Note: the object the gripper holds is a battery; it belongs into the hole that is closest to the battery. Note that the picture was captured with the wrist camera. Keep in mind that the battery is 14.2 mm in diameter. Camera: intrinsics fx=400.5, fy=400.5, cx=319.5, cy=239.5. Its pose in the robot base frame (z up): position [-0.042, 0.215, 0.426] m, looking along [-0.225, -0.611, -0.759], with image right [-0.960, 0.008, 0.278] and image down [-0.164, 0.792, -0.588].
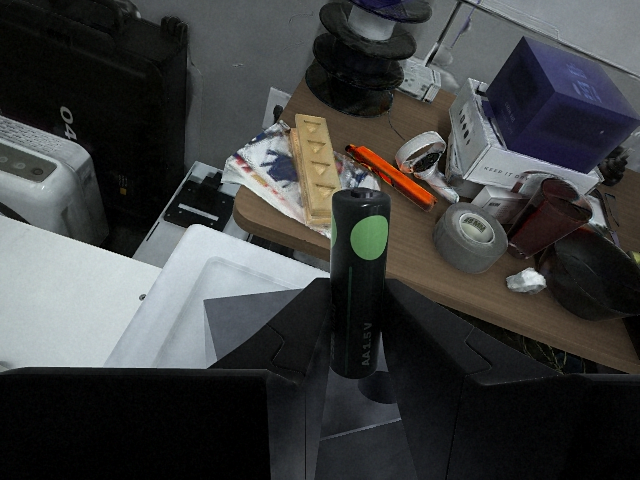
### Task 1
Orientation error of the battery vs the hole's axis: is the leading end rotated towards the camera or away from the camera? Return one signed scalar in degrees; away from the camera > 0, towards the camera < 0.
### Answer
4
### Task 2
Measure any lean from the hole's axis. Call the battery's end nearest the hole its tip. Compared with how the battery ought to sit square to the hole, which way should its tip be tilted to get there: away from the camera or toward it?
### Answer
Toward it
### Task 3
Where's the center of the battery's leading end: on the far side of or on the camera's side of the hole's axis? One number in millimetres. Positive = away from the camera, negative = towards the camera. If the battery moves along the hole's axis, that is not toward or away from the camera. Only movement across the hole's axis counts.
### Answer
-3.4
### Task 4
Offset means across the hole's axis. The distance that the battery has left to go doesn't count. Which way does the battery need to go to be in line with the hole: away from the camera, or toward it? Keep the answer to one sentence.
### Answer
It needs to go away from the camera.
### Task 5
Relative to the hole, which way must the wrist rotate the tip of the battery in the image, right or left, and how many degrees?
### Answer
Left, 2 degrees
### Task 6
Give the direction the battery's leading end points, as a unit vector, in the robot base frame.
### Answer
[-0.22, 0.51, -0.83]
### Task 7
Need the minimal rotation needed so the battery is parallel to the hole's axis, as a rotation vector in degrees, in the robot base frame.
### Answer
[3, -2, -2]
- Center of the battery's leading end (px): (352, 363)
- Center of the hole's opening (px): (382, 386)
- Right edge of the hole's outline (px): (408, 390)
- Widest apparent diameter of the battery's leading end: 50 px
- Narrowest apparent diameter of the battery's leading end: 32 px
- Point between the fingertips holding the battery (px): (351, 296)
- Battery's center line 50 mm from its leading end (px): (361, 192)
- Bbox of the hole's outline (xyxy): [357, 370, 408, 404]
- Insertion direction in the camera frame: [-0.05, 0.95, 0.30]
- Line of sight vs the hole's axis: 53°
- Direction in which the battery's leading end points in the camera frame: [-0.01, 0.93, 0.37]
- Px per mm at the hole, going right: 3.5
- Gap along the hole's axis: 8.5 mm
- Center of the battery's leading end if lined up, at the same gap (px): (385, 361)
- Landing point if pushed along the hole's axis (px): (350, 388)
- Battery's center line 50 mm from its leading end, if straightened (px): (368, 189)
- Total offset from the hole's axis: 9.8 mm
